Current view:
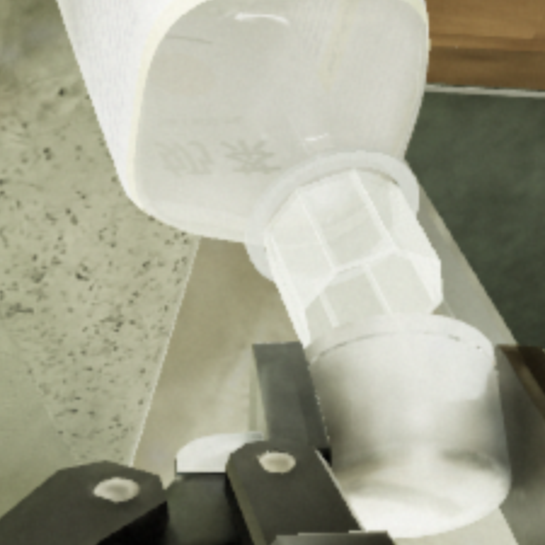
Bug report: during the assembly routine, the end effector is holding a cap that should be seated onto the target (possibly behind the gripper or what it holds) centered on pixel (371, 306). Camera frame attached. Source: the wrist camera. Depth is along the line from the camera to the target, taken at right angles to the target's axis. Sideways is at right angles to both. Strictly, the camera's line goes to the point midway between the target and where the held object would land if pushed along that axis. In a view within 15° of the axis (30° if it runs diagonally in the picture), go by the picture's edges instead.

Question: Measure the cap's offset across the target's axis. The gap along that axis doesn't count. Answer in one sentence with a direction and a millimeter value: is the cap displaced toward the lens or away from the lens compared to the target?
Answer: It is displaced 2.4 mm toward the lens.

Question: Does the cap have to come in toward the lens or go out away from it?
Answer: out

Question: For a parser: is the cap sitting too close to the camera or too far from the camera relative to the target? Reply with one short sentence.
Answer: It is too close to the camera.

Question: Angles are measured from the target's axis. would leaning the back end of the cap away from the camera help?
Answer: no

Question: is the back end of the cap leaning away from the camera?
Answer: yes

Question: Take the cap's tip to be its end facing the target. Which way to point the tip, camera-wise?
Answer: Away from the camera.

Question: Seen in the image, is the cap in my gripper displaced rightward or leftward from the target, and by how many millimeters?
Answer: Leftward, 1.2 mm

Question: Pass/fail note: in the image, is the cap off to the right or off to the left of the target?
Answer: Off to the left

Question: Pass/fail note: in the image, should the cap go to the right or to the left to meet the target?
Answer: To the right

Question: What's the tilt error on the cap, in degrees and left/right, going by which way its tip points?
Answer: 18° right

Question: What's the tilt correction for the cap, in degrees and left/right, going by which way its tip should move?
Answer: 18° left
